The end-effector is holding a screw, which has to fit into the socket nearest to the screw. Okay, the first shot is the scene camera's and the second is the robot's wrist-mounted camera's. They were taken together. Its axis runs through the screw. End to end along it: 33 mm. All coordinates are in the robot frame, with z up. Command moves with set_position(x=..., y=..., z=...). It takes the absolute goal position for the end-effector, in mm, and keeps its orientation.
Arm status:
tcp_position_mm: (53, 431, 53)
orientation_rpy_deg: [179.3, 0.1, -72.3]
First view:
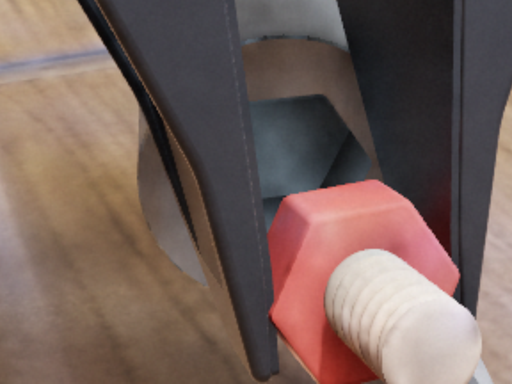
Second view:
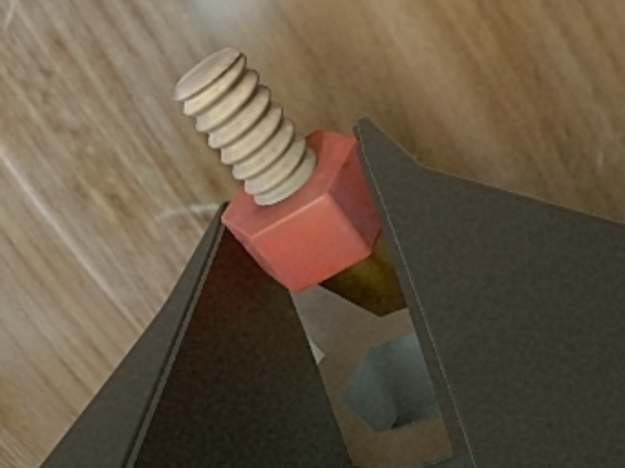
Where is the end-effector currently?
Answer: (53, 431, 53)
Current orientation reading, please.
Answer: [179.3, 0.1, -72.3]
